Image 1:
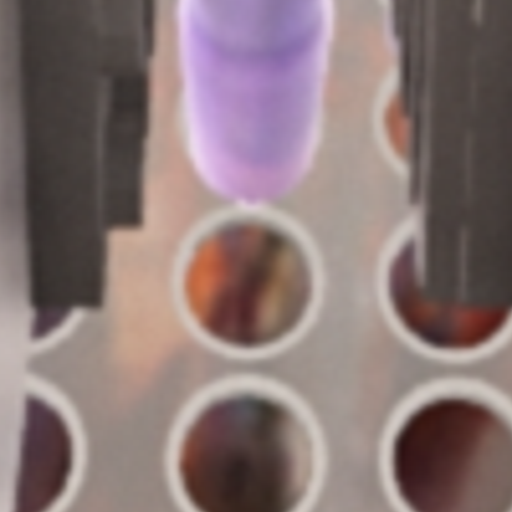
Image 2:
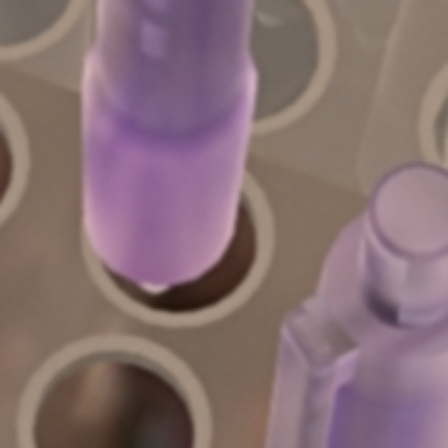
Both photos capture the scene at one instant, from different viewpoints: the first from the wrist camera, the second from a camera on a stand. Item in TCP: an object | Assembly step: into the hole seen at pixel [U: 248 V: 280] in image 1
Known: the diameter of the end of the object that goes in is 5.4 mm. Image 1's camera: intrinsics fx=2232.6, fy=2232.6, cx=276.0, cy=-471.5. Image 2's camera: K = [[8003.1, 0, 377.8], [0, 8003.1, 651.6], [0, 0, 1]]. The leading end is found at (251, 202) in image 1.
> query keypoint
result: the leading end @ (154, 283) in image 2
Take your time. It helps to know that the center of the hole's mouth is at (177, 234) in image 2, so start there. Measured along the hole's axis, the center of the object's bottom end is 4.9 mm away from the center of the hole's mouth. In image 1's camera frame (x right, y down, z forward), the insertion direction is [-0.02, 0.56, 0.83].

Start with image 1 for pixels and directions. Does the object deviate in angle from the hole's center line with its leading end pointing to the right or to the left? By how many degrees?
Right, 0.1°
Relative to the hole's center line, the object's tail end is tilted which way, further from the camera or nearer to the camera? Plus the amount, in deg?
Further, 0.3°
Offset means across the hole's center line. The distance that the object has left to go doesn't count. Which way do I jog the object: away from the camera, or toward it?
toward
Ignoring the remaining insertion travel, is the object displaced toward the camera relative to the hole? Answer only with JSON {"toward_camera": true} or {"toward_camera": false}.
{"toward_camera": false}
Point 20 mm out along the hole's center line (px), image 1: (250, 211)
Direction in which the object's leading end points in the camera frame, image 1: [-0.02, 0.56, 0.83]
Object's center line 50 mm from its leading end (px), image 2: (172, 53)
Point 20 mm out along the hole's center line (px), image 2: (185, 145)
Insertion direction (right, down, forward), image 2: [-0.05, 0.26, 0.97]
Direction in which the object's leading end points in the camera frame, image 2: [-0.05, 0.25, 0.97]
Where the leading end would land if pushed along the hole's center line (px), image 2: (152, 304)
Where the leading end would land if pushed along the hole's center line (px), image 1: (250, 219)
